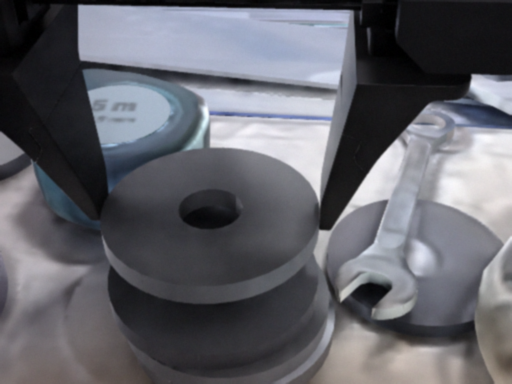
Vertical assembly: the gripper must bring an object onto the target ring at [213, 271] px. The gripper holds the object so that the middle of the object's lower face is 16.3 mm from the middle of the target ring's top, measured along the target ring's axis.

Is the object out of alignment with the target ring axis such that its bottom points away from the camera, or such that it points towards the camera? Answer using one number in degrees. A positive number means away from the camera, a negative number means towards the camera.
-1
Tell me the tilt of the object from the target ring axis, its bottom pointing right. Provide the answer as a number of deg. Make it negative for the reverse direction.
1
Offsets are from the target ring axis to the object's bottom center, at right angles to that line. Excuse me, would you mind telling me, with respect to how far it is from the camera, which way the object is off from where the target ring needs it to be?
Too far from the camera
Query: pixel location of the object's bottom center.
[211, 225]
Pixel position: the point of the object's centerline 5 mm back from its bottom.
[210, 214]
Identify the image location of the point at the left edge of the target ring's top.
[106, 278]
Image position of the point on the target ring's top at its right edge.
[318, 264]
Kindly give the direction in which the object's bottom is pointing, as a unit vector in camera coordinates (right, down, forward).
[0.02, 0.79, 0.61]
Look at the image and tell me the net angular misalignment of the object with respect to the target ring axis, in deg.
1 degree
